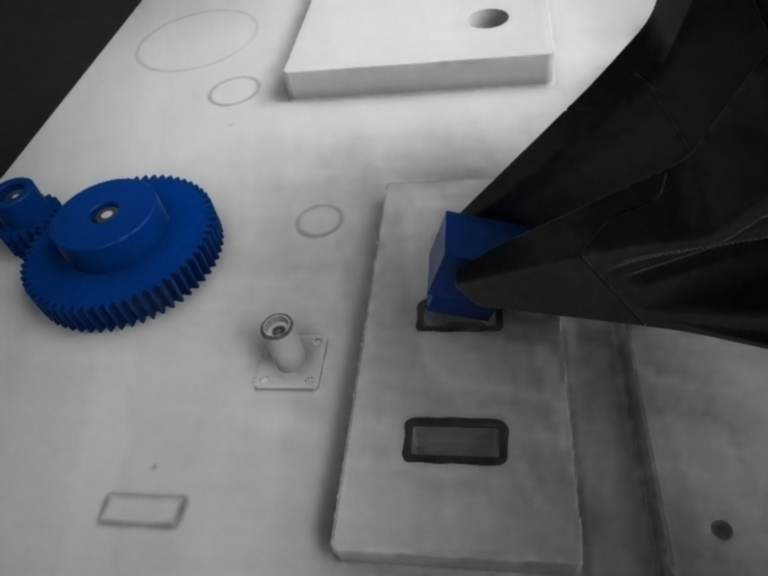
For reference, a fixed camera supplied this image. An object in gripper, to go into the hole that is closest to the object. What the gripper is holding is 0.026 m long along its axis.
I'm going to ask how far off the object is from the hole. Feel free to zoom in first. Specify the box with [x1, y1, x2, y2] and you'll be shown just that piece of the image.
[390, 210, 560, 380]
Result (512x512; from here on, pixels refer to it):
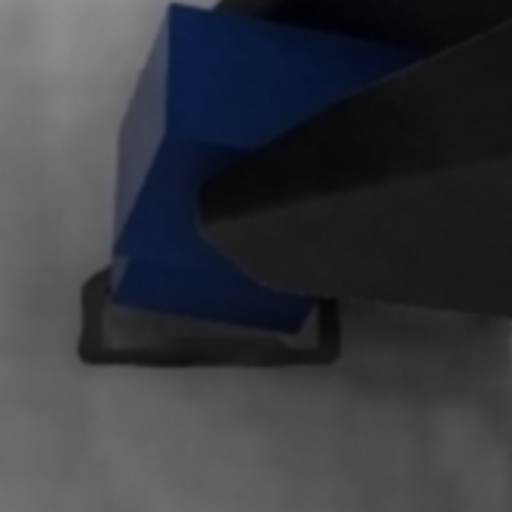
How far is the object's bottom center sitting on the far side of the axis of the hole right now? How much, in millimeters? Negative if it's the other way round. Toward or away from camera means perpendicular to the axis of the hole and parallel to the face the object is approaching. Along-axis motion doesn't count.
0
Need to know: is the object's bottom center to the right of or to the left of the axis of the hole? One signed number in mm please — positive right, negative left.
0
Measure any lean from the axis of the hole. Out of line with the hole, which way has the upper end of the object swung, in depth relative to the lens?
Toward the lens
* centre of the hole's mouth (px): (209, 302)
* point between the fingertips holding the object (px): (235, 174)
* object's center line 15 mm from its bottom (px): (256, 179)
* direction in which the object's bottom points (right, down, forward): [-0.18, 0.54, 0.82]
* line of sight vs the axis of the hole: 39 degrees
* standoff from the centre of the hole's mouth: 3 mm
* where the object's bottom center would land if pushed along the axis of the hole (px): (206, 302)
